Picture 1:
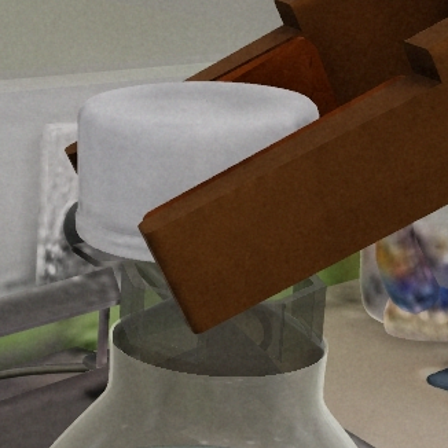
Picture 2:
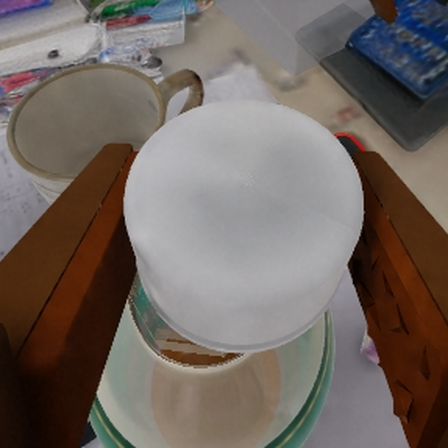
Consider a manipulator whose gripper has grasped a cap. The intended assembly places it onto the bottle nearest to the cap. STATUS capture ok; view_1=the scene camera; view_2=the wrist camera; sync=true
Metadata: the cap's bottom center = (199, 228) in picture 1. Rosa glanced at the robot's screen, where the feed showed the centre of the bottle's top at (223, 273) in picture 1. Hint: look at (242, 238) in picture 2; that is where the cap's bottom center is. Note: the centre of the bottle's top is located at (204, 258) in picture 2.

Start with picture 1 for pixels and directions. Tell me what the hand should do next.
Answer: Tilt the cap's back end 4° right, pivoting on its bottom. Move the cap 3.3 mm right and 4.9 mm closer to the camera. Then guide it straight on.

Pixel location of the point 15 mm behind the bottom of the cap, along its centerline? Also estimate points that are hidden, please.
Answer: (198, 109)

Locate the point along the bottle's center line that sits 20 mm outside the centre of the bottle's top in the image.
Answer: (233, 111)

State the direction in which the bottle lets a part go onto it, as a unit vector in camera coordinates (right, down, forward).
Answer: [-0.06, 0.97, 0.23]

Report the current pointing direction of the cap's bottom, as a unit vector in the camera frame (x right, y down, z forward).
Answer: [0.01, 0.97, 0.26]

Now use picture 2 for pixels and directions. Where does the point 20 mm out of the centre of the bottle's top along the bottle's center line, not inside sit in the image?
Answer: (198, 197)

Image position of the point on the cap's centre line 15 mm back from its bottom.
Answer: (246, 182)

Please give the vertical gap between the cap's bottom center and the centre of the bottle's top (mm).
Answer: 4.2 mm

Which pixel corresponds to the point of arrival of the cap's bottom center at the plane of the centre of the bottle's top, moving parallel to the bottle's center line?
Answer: (241, 249)

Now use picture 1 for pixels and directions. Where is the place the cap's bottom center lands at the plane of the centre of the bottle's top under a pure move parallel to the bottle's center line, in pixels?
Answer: (197, 260)
